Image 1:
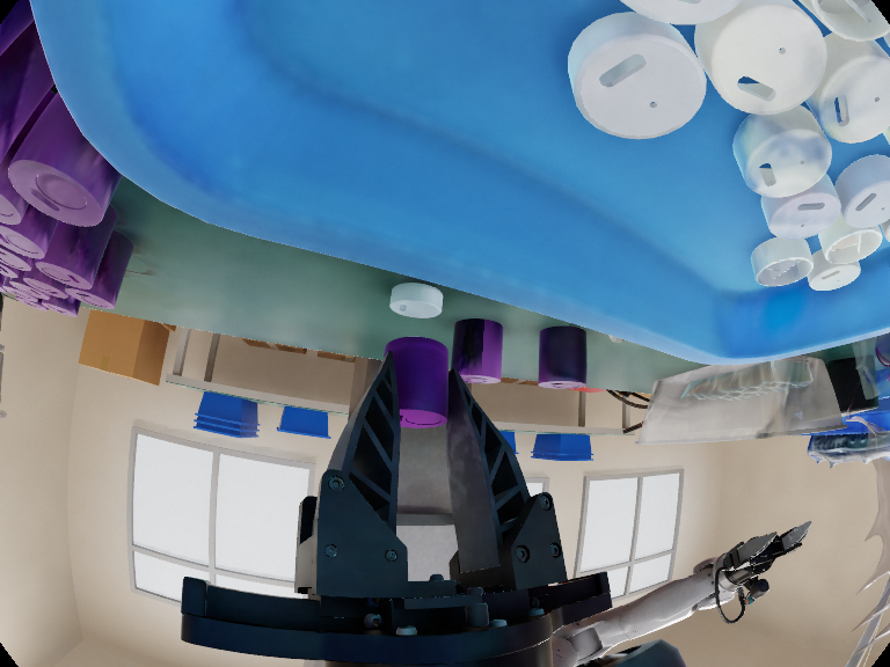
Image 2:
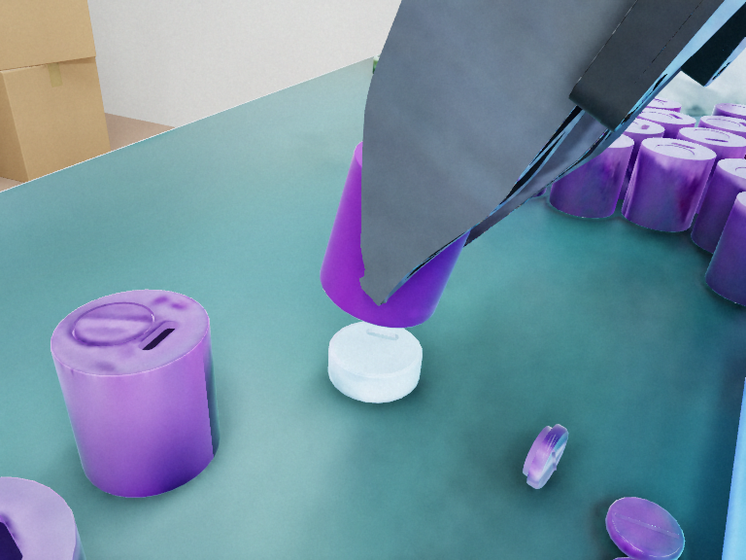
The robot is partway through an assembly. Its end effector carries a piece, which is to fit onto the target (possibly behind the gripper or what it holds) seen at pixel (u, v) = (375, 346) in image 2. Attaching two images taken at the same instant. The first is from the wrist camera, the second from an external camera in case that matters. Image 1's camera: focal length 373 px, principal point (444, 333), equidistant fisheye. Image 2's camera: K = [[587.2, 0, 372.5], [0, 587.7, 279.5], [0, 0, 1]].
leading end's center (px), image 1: (416, 351)
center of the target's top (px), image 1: (415, 309)
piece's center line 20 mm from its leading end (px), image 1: (414, 395)
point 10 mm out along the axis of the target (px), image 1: (413, 331)
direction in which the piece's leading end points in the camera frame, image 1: [0.02, -0.88, 0.48]
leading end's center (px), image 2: (378, 287)
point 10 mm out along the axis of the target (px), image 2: (378, 312)
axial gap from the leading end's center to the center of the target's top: 18.4 mm
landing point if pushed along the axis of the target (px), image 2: (373, 352)
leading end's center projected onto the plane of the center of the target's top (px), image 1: (421, 310)
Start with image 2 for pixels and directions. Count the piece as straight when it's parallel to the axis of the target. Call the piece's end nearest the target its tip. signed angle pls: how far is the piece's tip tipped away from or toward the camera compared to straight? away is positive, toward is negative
+4°
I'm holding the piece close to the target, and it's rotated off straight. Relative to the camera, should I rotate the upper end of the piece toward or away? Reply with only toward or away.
away
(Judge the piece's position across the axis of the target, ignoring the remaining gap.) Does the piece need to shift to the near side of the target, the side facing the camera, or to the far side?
far
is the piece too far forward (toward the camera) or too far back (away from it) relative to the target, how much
too far forward, 2.4 mm
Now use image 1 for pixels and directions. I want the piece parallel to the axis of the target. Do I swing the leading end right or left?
right
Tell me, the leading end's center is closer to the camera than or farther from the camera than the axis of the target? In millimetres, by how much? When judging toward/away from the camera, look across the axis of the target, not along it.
0.1 mm farther
